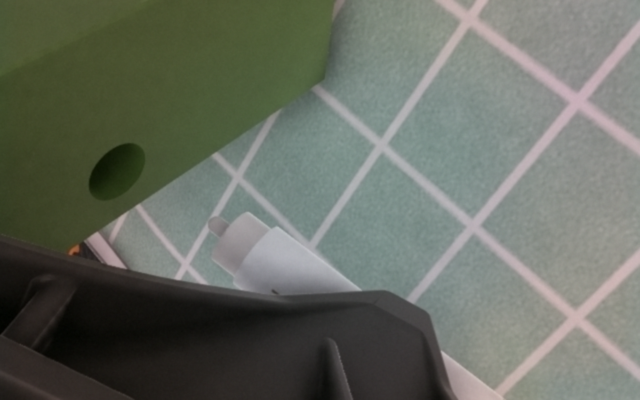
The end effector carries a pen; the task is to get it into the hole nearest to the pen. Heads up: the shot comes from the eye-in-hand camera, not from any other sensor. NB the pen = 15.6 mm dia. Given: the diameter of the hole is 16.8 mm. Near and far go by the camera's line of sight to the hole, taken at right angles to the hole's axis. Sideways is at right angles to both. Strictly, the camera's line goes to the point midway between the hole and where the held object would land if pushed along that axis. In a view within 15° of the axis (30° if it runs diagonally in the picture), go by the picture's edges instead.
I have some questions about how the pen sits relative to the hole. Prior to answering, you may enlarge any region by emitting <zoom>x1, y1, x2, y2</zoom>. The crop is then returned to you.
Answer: <zoom>50, 10, 340, 300</zoom>
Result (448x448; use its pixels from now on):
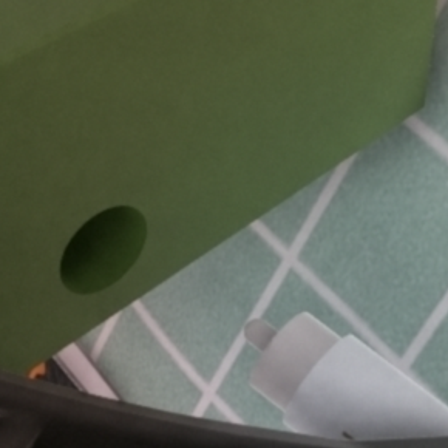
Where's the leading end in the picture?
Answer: (246, 323)
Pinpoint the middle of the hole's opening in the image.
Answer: (104, 250)
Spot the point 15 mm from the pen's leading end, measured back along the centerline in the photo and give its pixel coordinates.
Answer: (328, 386)
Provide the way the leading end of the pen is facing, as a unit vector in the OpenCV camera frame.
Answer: [-0.79, -0.58, 0.17]
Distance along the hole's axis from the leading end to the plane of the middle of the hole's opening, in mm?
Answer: 31 mm
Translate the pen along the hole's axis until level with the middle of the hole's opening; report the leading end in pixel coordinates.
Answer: (108, 211)
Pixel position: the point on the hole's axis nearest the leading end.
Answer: (238, 362)
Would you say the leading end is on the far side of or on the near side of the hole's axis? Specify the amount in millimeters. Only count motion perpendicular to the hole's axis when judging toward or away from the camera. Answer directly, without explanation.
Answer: near side, 6 mm
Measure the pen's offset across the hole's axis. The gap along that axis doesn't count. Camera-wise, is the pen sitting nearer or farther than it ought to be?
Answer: nearer
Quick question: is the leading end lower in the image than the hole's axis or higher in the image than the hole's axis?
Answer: higher
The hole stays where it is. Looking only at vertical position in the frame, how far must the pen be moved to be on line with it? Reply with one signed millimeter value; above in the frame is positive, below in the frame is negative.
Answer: -5 mm
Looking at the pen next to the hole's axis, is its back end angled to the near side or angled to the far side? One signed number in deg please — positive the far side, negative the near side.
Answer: 12
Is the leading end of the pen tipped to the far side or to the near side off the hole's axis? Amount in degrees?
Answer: near side, 12 degrees
